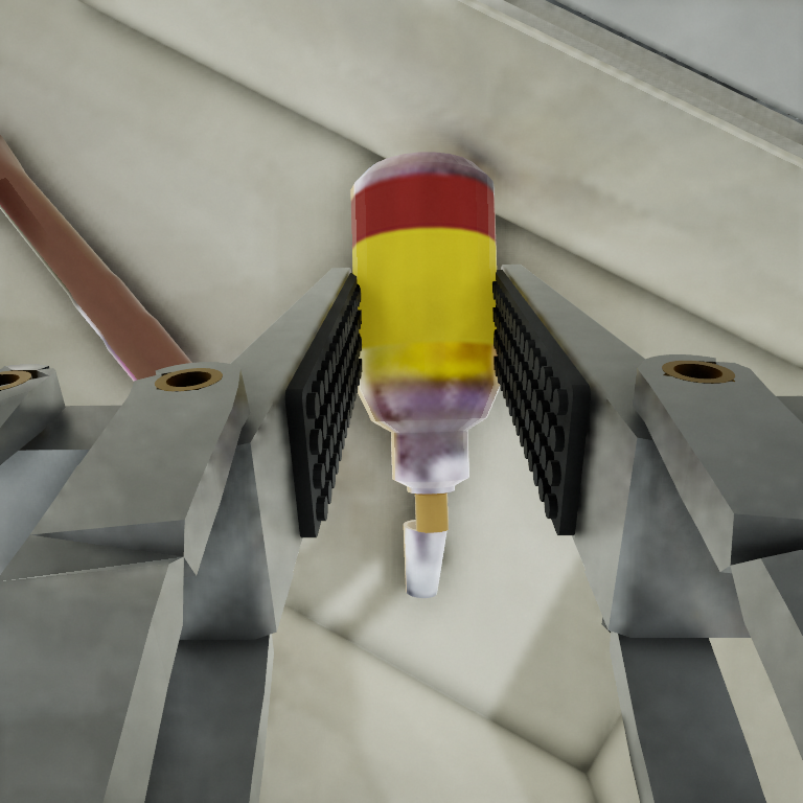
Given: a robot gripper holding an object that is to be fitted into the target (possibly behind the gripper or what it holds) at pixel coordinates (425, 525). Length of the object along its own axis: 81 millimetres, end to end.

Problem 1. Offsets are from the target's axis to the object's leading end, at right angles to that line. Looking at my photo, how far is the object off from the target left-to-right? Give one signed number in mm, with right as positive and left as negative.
+2 mm

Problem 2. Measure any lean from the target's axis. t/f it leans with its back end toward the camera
false

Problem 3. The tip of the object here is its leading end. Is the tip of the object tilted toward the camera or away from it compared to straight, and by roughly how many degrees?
Toward the camera, 5°

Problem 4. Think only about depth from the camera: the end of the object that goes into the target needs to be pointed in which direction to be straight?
Away from the camera

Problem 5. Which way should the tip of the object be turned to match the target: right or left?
Left

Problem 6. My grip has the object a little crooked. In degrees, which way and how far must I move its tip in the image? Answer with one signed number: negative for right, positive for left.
5°

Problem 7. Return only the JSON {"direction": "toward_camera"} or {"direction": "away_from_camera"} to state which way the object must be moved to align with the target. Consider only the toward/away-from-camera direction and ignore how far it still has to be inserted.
{"direction": "away_from_camera"}

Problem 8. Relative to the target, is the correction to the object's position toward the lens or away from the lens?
Away from the lens

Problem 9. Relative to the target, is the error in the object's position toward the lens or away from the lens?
Toward the lens
